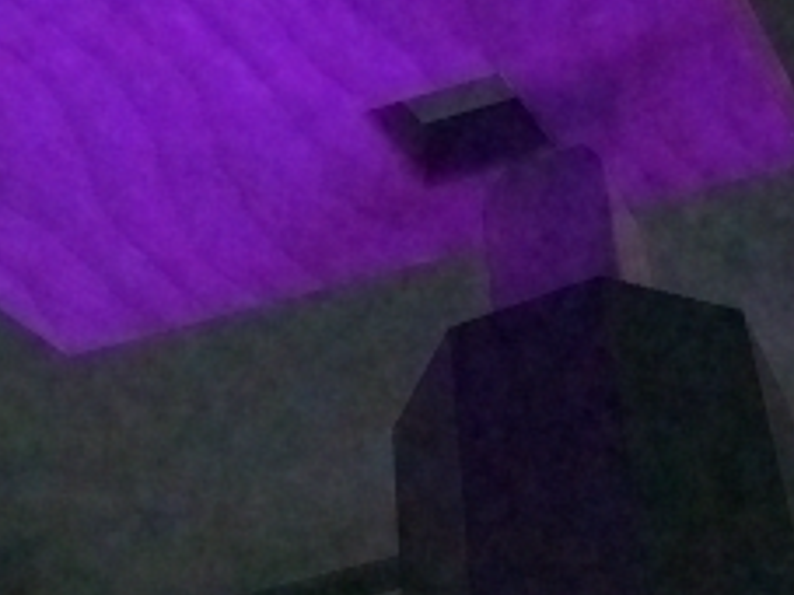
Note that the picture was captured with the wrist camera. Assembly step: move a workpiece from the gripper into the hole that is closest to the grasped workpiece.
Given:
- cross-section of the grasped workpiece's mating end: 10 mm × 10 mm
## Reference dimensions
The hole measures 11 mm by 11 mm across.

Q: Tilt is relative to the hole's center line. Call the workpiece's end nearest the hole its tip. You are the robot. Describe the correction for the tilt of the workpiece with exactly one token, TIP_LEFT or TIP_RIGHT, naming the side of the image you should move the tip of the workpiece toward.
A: TIP_RIGHT
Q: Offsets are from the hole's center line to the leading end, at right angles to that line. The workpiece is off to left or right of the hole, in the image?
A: Right
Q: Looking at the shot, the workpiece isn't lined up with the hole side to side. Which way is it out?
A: Right
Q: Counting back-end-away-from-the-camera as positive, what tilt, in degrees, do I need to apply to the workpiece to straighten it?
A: 16 degrees
